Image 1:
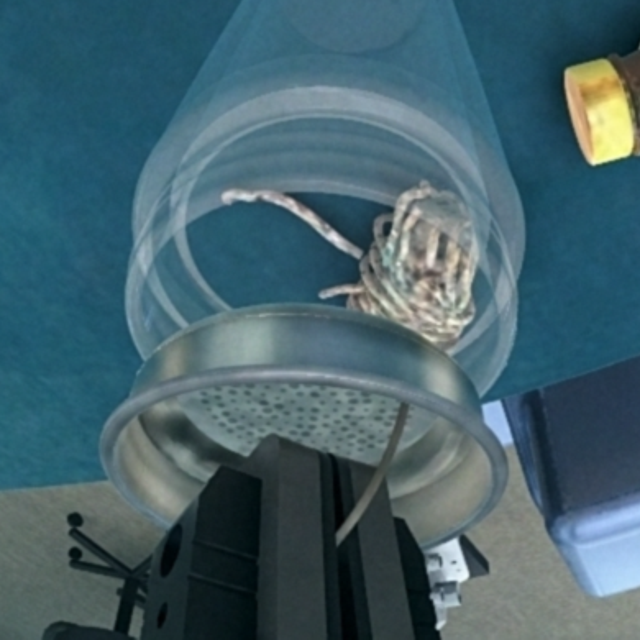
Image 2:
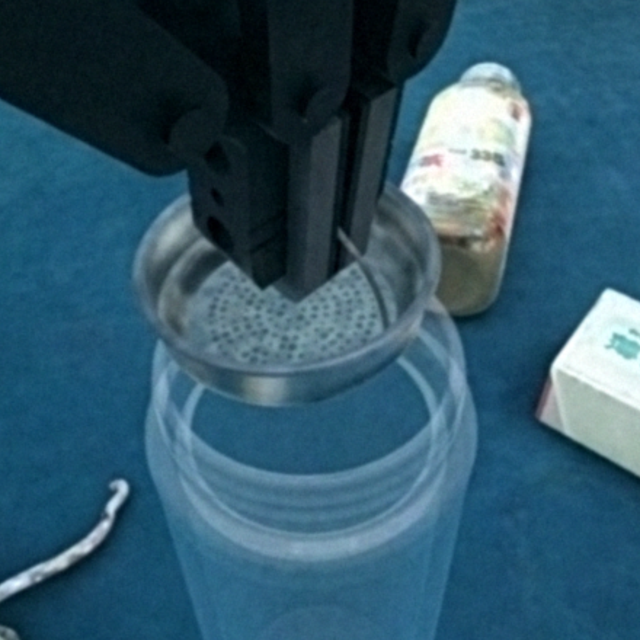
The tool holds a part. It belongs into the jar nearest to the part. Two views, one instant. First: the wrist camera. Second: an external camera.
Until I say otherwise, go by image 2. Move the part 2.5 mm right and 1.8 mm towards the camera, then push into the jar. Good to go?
No. Tilt the part's rear end 2° right, pivoting on its leading end. Then make that move, and slide it straight in.
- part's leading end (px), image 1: [307, 401]
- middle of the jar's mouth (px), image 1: [317, 344]
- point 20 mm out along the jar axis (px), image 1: [306, 460]
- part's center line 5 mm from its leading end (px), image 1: [305, 430]
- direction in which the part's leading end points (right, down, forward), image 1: [-0.01, -0.56, 0.83]
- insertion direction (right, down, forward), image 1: [0.01, -0.53, 0.85]
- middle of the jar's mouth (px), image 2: [307, 348]
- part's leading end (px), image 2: [292, 312]
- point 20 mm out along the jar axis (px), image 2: [304, 271]
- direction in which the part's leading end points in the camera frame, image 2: [0.07, 0.71, 0.70]
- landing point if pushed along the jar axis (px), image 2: [293, 342]
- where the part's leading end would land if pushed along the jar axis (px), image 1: [311, 357]
